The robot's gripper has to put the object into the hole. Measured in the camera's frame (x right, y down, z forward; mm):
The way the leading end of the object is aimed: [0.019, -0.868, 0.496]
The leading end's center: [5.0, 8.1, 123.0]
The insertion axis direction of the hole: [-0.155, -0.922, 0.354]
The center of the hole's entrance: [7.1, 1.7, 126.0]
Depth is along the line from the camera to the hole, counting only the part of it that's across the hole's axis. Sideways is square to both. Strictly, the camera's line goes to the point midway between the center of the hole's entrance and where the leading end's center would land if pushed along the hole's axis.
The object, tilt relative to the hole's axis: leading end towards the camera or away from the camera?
away

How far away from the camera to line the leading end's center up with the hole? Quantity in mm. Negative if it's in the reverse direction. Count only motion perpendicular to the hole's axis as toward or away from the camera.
+0.9

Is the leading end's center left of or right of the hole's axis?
left

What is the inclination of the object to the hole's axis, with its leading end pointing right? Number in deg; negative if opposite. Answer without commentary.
+9
